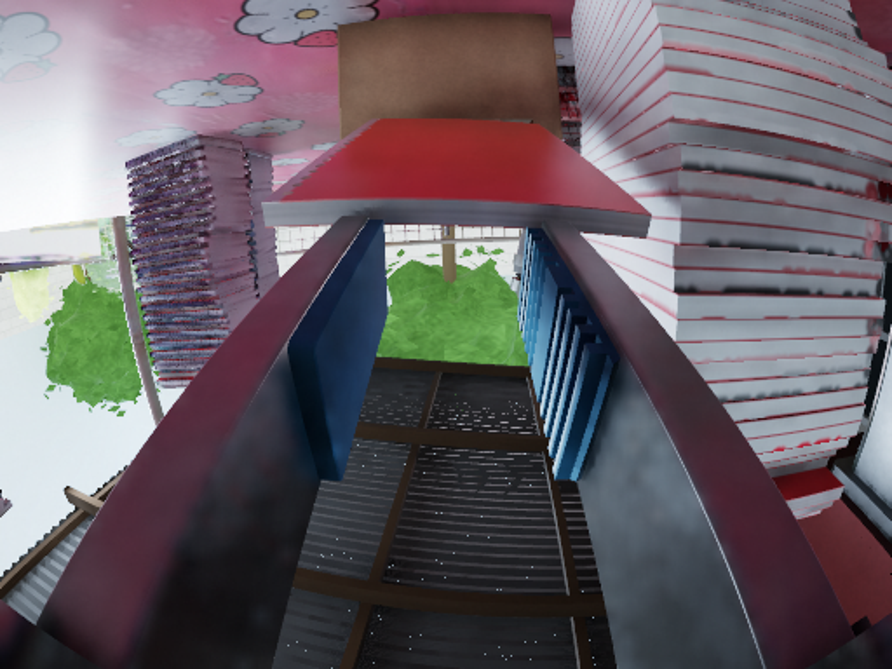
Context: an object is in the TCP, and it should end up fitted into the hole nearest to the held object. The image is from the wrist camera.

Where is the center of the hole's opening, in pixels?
(451, 129)
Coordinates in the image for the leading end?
(455, 124)
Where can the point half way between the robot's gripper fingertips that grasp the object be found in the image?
(454, 269)
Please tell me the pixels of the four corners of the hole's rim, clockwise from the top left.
(369, 127), (532, 119), (533, 136), (370, 144)
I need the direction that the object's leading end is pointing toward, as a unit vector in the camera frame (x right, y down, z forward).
[0.01, -0.59, 0.81]
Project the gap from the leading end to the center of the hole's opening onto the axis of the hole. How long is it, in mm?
Unclear when looking along the axis: about 3 to 26 mm. A side view would help.
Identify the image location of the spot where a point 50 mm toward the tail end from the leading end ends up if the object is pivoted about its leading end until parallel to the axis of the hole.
(456, 96)
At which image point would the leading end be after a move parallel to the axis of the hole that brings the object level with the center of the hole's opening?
(454, 130)
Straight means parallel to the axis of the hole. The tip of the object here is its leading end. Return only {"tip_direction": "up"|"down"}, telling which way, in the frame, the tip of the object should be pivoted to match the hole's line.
{"tip_direction": "down"}
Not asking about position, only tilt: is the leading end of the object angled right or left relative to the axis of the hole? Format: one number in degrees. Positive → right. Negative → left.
0
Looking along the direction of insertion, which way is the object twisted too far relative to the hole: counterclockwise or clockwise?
clockwise
